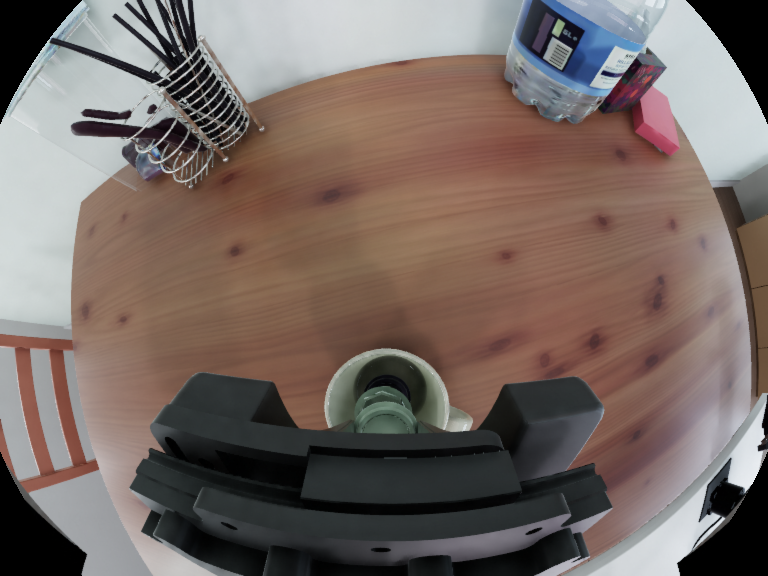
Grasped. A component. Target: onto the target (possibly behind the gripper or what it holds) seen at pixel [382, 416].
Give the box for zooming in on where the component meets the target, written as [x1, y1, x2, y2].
[330, 360, 440, 470]
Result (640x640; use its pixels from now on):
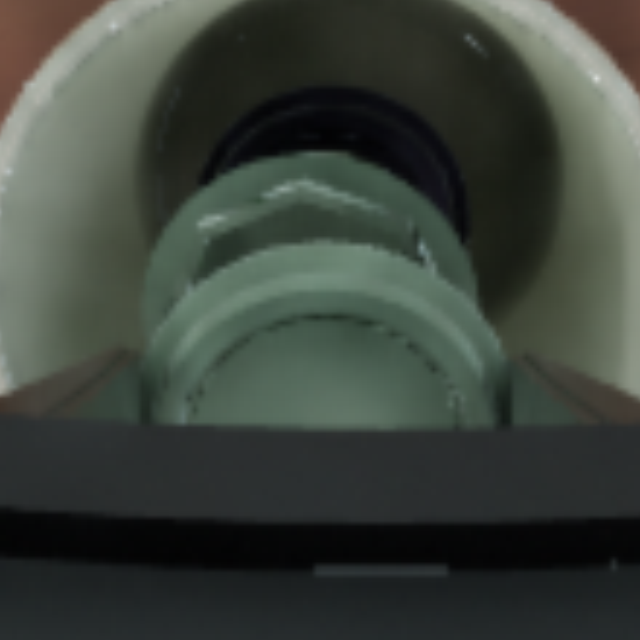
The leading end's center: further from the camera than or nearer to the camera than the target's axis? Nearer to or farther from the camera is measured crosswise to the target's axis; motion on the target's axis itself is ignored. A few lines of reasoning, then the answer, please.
Leading end at (324, 418), target at (307, 327)
Gap along the axis ≈ 14.8 mm
Pushed straight on, it lands at (331, 372)
Its miss has a component of 39.9 px further from the camera
Scale that way ≈ 8.98 px/mm
Offset = 39.9 / 8.98 = 4.4 mm
Answer: further
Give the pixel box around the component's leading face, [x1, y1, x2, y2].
[134, 241, 513, 582]
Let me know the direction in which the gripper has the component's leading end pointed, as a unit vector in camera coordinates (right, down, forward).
[0.00, 0.14, 0.99]
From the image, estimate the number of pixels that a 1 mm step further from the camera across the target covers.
9.0
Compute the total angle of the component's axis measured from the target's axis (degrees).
3°
